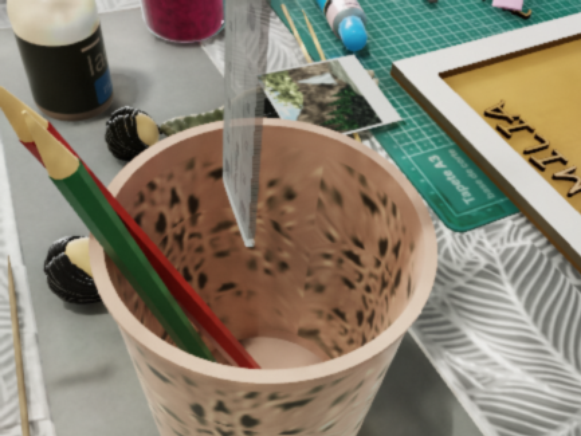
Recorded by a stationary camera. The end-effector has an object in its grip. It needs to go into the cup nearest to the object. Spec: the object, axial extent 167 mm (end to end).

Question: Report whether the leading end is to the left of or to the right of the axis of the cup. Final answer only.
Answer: Left
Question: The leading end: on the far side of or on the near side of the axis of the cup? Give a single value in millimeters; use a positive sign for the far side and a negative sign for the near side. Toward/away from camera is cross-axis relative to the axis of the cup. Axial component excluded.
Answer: 3.4
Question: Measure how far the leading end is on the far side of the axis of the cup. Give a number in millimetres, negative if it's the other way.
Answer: 3.4
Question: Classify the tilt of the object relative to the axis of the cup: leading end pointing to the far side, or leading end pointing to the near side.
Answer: Near side
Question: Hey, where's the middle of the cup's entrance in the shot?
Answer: [269, 229]
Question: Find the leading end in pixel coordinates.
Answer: [237, 213]
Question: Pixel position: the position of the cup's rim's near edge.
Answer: [269, 370]
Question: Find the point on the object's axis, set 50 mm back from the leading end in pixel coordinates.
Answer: [244, 40]
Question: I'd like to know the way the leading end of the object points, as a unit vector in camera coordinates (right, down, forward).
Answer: [-0.14, 0.70, 0.70]
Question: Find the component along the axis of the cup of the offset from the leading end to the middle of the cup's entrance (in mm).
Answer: 2.1 mm
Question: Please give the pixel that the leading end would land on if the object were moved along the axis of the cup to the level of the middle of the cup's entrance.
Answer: [237, 218]
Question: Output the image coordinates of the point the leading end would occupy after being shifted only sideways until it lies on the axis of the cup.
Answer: [269, 224]
